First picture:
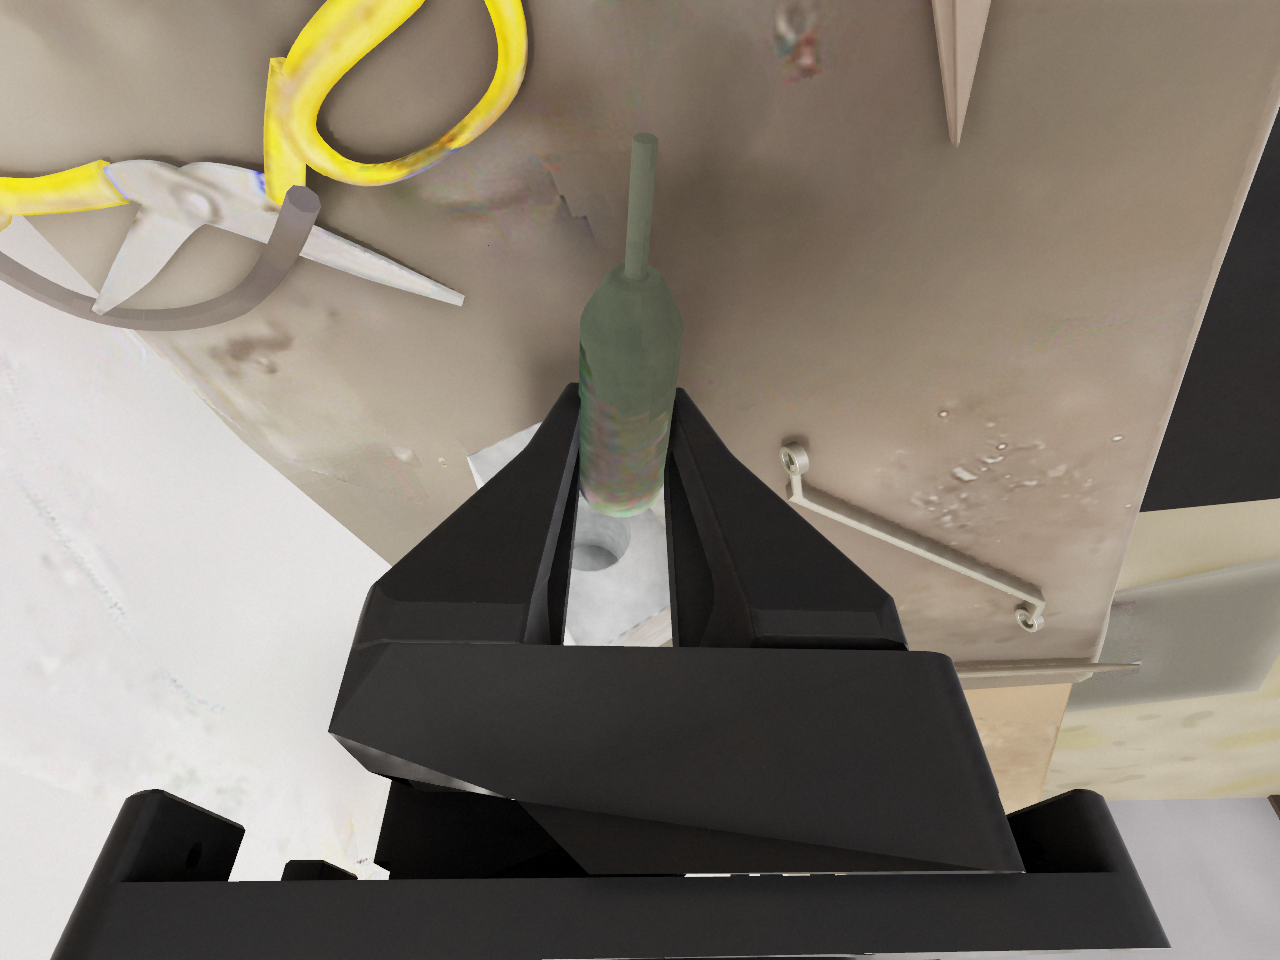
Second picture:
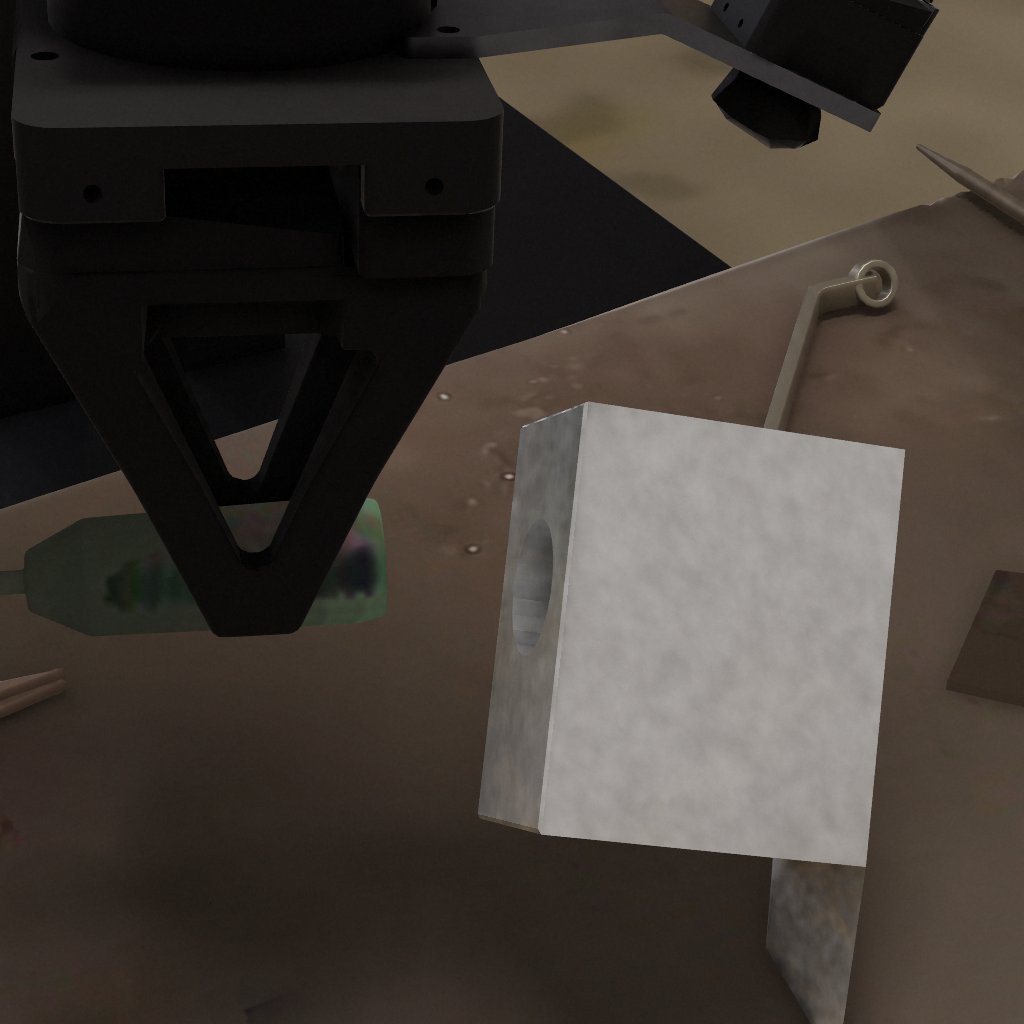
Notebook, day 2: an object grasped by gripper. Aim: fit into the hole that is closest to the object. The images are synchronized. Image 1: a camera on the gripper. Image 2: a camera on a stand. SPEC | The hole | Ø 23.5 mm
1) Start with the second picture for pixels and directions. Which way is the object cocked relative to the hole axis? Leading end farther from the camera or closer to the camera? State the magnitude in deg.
Closer, 6 deg
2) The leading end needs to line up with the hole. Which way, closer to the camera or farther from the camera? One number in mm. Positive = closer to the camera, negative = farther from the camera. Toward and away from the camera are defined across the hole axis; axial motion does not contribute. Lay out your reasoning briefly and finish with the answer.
The second picture: leading end at (380, 557), hole at (532, 586)
The first picture: leading end at (620, 486), hole at (590, 532)
Let g be the gap along the axis, d the offset away from the second picture's camera, and s the offset downward in the second picture
s ≈ -1.6 mm
In the second picture it looks 26.4 mm out along the axis: 0.96 g + 0.27 d = 26.4
In the first picture it looks 7.4 mm across the axis (right is positive): 0.89 d - 0.45 s = 7.4
Solving: g = 25.4 mm, d = 7.5 mm
Answer: 7.5
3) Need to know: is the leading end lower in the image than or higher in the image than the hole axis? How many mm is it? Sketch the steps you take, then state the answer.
Leading end at (380, 557), hole at (532, 586)
Gap along the axis ≈ 25.4 mm
Pushed straight in, it lands at (521, 576)
Its miss has a component of 9.2 px up in the image
Scale that way ≈ 5.79 px/mm
Offset = 9.2 / 5.79 = 1.6 mm
Answer: Higher, 1.6 mm
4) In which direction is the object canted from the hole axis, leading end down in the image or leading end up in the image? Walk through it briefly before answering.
Leading end at (380, 557)
50 mm back along its center line: (84, 577)
If it were straight, that would be at (86, 519)
The difference has a component of 58.1 px down in the image
At about 6.0 px/mm, that's 58.1 / 6.0 = 9.7 mm
Its back end leans asin(9.7 / 50) = 11° that way, so its leading end points up in the image
Answer: Up
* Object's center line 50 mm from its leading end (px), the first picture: (632, 320)
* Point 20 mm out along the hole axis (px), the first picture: (590, 502)
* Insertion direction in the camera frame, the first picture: [-0.08, 0.46, 0.88]
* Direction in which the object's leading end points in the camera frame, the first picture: [-0.07, 0.65, 0.76]
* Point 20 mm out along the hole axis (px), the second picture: (419, 572)
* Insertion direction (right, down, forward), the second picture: [0.96, 0.13, 0.26]
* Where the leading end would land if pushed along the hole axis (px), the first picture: (615, 526)
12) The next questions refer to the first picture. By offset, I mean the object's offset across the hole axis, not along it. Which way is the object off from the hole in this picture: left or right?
right
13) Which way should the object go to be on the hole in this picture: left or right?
left
